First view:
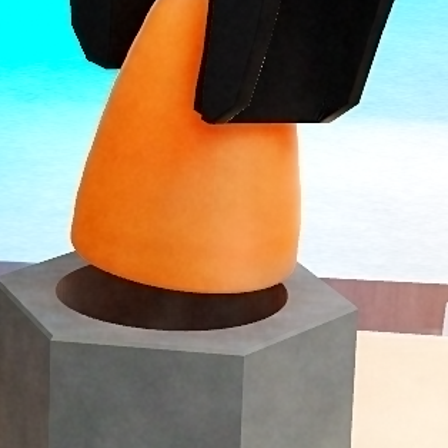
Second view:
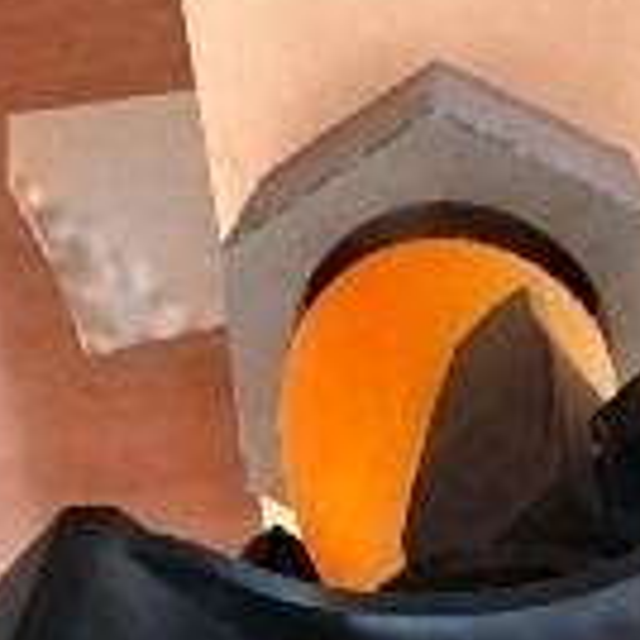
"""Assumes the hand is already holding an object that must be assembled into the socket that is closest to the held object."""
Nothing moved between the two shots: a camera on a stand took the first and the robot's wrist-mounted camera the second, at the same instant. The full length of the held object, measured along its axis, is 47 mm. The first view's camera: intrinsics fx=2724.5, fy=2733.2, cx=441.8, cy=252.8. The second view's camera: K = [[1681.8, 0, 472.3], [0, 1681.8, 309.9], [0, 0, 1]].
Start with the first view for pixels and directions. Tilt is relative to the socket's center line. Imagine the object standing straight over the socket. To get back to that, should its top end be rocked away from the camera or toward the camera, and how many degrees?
Away from the camera, 2 degrees.

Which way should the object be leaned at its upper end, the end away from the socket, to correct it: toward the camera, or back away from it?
Back away from it

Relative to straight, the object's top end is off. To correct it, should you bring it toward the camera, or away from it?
away

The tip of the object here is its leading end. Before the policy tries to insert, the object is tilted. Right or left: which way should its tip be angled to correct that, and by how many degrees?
Right, 5 degrees

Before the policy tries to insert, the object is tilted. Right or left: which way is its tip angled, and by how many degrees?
Left, 5 degrees

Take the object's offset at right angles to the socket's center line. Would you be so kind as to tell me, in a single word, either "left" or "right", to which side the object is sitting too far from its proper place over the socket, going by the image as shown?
right
